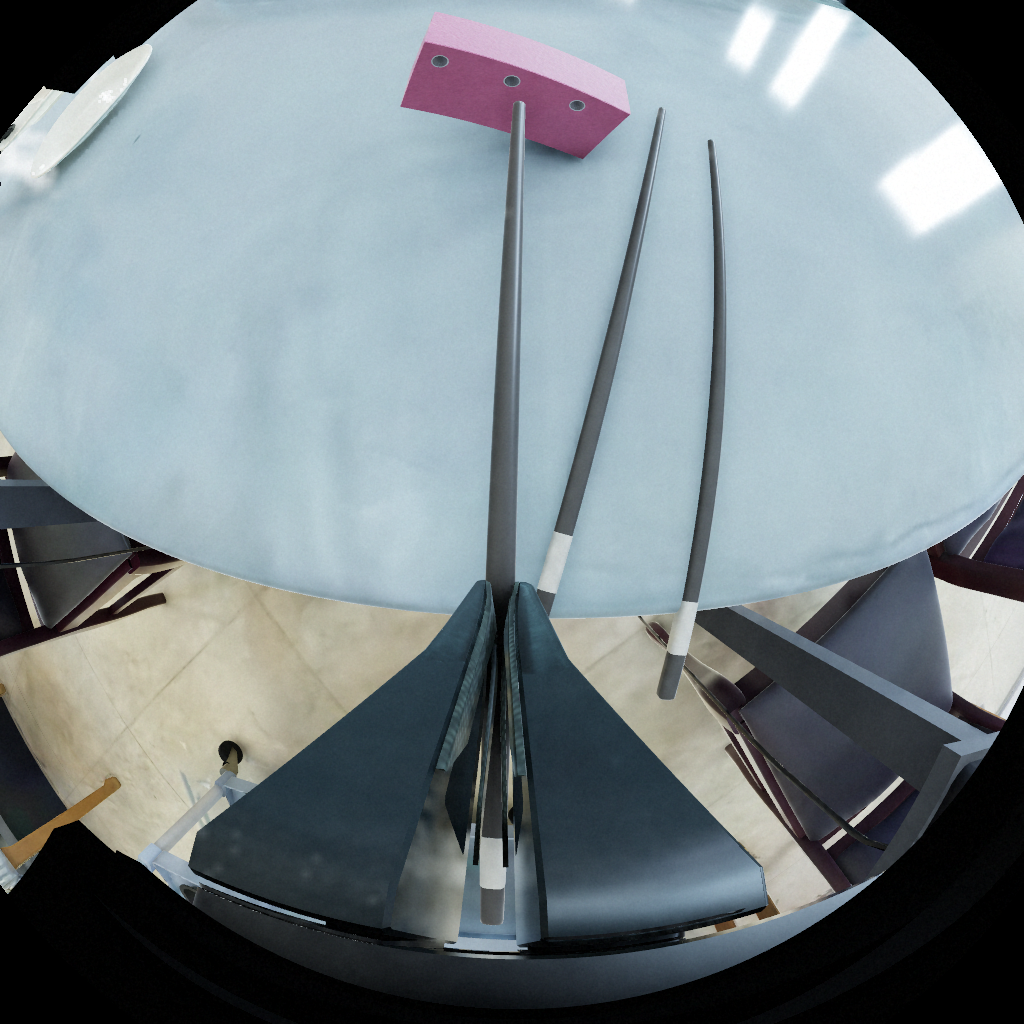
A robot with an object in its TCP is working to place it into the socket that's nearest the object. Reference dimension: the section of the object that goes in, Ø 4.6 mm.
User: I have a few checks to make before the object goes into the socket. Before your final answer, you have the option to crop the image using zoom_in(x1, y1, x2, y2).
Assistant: zoom_in(470, 20, 600, 150)
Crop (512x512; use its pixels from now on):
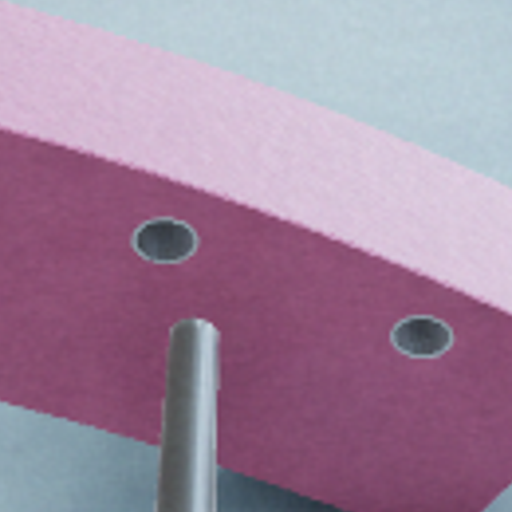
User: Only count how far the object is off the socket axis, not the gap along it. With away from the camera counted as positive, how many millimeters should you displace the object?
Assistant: 2.7 mm
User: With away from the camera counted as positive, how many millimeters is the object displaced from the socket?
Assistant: -2.7 mm
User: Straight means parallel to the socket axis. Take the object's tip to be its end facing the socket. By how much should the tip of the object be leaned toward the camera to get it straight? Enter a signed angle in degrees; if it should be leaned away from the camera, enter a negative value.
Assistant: 4.2°
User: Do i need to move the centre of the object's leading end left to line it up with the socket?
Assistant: Yes
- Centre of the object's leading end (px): (193, 330)
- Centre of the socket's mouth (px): (165, 241)
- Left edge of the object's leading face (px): (168, 329)
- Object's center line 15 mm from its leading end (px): (189, 417)
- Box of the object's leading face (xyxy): [168, 312, 218, 347]
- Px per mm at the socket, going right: 10.4
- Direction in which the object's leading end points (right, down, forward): [0.03, -1.00, 0.03]
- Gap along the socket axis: 19.4 mm
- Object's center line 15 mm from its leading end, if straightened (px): (189, 426)
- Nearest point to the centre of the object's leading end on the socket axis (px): (158, 349)
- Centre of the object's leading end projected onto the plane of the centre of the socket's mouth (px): (198, 223)
